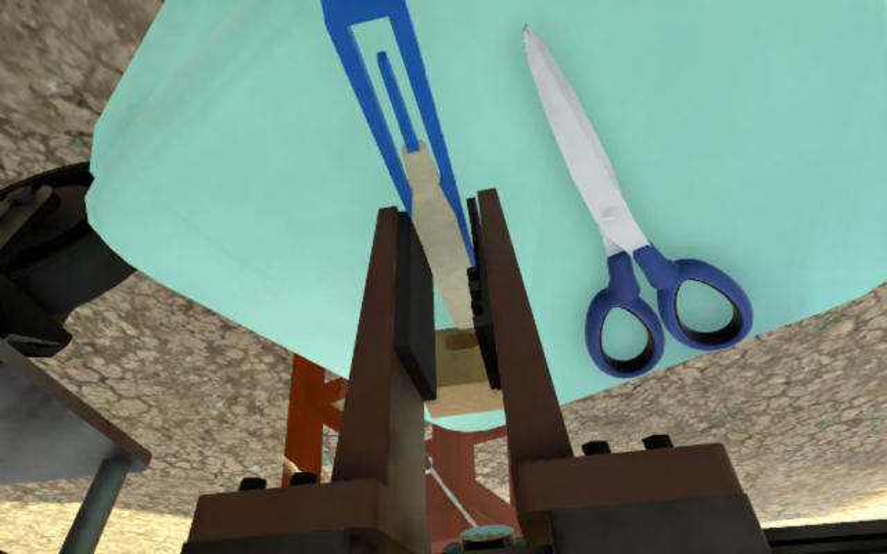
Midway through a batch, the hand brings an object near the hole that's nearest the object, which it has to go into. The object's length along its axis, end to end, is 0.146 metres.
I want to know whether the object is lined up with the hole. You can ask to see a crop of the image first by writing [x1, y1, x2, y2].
[420, 250, 560, 390]
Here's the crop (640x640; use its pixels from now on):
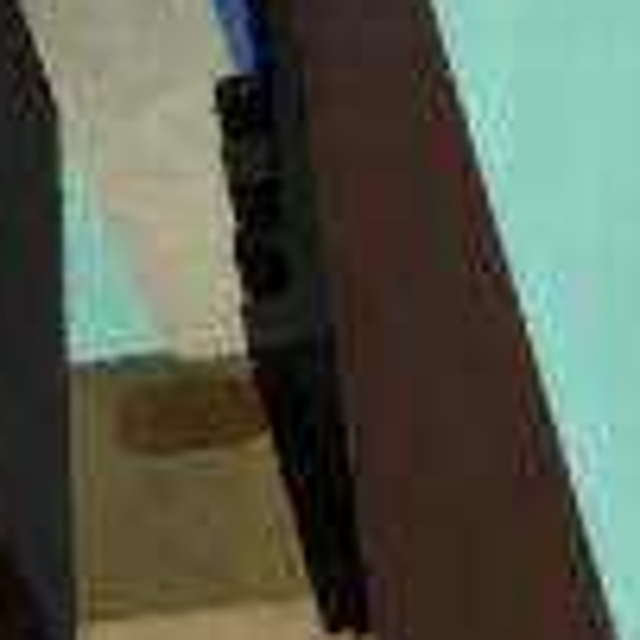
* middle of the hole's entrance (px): (196, 415)
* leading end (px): (245, 332)
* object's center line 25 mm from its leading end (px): (201, 208)
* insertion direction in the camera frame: [0.09, 0.52, 0.85]
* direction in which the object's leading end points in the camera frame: [0.18, 0.43, 0.88]
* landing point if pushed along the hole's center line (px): (246, 346)
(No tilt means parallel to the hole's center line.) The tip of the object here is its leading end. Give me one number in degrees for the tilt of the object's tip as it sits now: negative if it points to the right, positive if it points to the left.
-5°
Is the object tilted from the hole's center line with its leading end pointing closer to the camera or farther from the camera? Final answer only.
farther
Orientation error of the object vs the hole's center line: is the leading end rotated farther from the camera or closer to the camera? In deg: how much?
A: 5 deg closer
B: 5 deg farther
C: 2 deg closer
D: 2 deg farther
B
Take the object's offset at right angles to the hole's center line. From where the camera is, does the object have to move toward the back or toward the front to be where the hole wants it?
front
